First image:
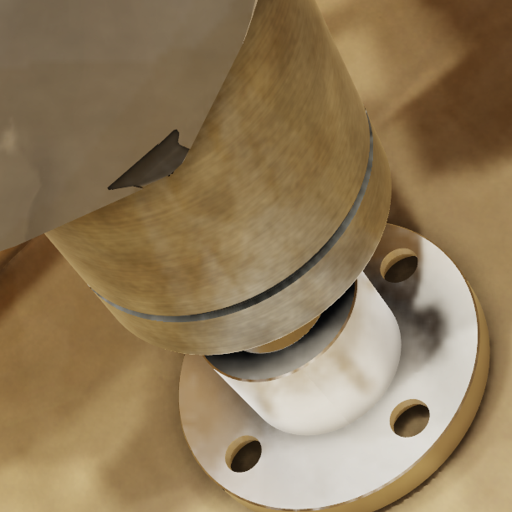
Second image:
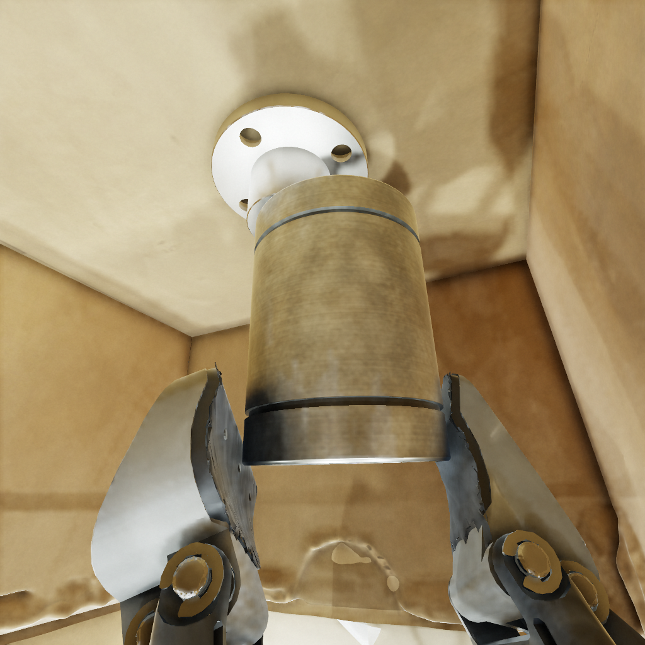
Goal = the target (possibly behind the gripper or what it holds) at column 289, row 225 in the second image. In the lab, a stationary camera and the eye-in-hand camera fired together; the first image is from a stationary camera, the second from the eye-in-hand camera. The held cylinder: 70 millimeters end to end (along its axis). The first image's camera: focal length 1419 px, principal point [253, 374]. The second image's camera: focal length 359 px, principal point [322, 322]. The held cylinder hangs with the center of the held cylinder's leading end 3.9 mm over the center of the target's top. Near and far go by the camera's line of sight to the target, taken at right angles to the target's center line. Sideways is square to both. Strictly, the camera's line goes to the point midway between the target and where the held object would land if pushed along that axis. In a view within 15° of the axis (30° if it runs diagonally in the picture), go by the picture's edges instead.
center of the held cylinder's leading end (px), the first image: [239, 218]
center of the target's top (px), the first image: [273, 300]
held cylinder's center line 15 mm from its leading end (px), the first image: [204, 163]
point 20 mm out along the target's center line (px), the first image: [216, 234]
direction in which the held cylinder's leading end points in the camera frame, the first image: [0.35, 0.48, 0.80]
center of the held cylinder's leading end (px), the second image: [335, 232]
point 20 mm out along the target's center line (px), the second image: [288, 275]
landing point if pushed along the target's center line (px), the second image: [335, 223]
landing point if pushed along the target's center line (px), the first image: [250, 231]
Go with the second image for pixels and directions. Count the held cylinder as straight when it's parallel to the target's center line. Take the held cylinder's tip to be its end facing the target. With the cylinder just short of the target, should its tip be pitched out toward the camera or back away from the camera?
Back away from the camera
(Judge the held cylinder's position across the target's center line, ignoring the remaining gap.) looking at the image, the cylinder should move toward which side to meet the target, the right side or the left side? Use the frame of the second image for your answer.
the left side
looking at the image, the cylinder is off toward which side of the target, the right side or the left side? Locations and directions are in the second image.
the right side
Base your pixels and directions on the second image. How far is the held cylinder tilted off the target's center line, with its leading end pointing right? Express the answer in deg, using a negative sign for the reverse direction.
0
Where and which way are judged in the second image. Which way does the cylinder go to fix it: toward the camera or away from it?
Away from the camera, 1.1 mm.
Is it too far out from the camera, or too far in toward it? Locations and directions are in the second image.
Too far in toward the camera, 1.1 mm.
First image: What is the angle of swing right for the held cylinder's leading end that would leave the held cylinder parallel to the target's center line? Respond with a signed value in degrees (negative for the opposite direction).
4
